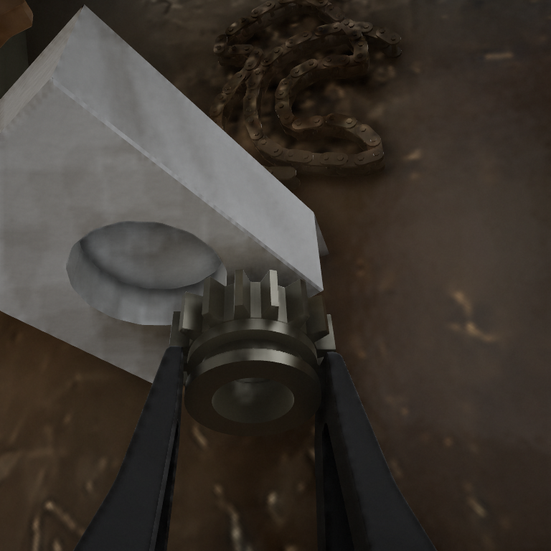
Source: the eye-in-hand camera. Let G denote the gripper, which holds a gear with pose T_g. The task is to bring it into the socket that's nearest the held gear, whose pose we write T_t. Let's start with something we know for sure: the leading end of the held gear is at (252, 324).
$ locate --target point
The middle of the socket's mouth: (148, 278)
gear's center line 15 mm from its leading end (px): (252, 375)
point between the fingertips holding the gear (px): (253, 358)
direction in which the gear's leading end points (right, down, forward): [-0.04, -0.70, 0.71]
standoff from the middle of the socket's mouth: 11.2 mm
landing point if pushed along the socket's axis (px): (251, 290)

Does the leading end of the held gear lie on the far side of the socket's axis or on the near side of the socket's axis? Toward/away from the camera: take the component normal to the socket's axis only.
far side

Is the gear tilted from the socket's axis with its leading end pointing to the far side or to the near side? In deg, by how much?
4° to the far side
